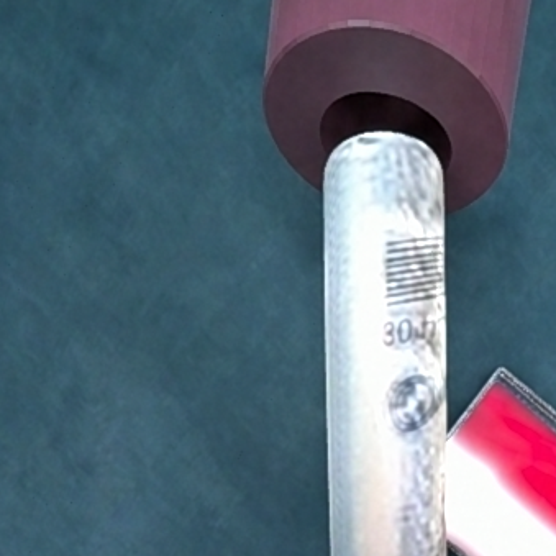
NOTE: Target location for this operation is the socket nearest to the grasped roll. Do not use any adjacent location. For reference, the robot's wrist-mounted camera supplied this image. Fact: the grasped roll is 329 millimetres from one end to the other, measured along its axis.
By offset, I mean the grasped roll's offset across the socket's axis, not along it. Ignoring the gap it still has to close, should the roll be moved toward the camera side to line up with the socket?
Yes

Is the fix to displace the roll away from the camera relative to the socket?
No

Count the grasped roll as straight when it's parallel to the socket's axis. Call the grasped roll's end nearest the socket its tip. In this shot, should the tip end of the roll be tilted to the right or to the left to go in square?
It should be tilted to the right.
